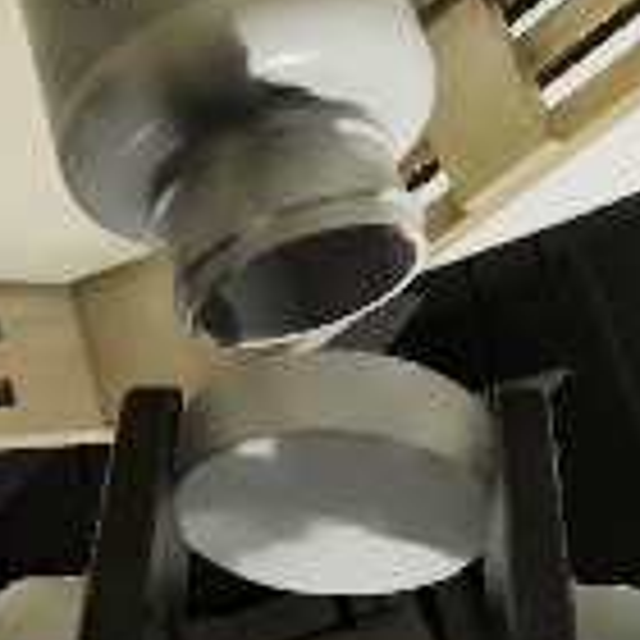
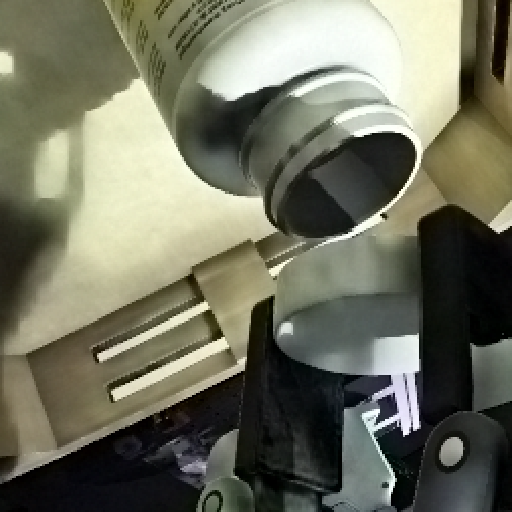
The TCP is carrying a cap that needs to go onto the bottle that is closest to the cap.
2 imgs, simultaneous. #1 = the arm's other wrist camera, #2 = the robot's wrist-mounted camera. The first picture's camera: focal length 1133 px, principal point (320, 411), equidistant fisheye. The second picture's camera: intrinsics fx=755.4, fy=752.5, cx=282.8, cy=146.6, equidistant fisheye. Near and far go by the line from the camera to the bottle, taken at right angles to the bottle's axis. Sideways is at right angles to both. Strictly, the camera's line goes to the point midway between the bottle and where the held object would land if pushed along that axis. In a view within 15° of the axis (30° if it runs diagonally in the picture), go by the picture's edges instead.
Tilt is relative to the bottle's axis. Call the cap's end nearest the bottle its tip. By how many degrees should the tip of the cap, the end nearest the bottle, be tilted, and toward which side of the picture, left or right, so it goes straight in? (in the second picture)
27° to the left
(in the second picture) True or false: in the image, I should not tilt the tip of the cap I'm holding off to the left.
False
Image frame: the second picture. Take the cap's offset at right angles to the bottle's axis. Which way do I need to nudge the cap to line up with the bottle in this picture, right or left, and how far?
Right, 6 mm
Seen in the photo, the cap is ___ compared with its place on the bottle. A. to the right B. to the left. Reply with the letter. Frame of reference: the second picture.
B
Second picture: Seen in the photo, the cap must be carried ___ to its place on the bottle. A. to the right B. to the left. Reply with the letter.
A
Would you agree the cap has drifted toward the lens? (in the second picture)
Yes
